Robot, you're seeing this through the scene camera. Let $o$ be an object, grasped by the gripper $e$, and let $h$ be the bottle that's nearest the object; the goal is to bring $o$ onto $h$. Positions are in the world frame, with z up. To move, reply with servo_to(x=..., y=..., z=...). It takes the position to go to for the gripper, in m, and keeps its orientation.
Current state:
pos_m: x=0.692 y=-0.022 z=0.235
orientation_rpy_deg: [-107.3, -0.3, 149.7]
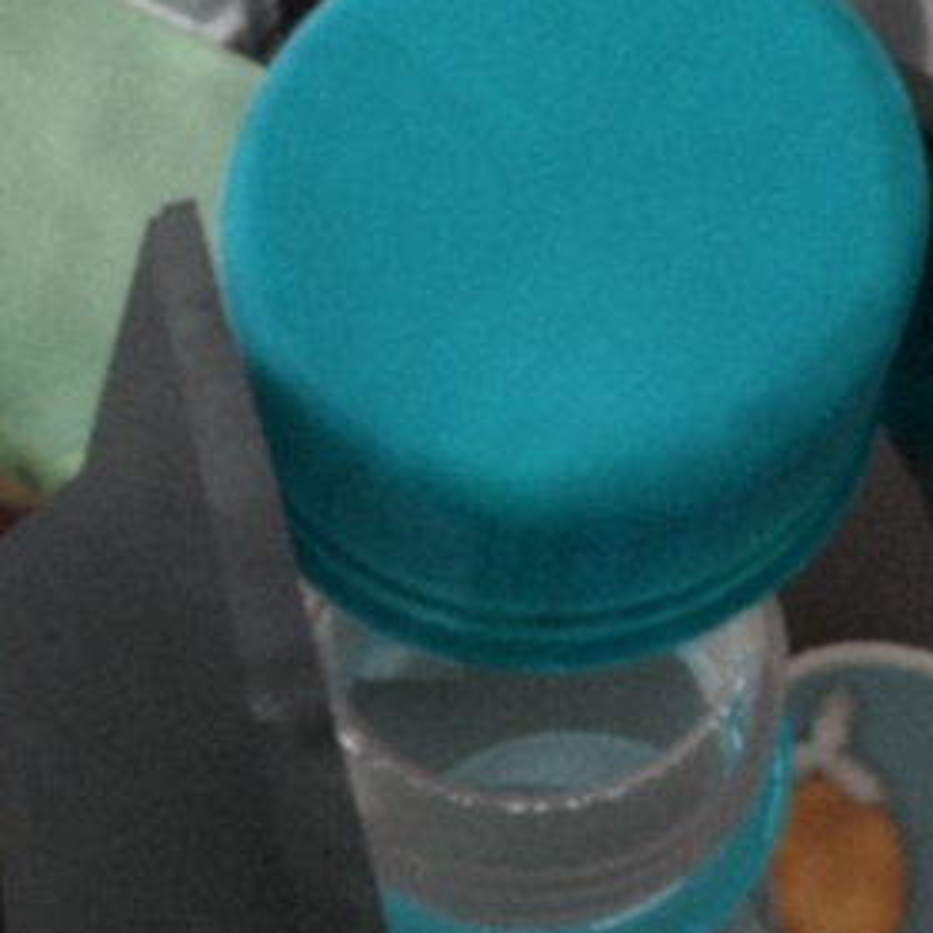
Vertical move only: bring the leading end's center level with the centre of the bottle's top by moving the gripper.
servo_to(x=0.692, y=-0.022, z=0.227)
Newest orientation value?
[-107.3, -0.3, 149.7]
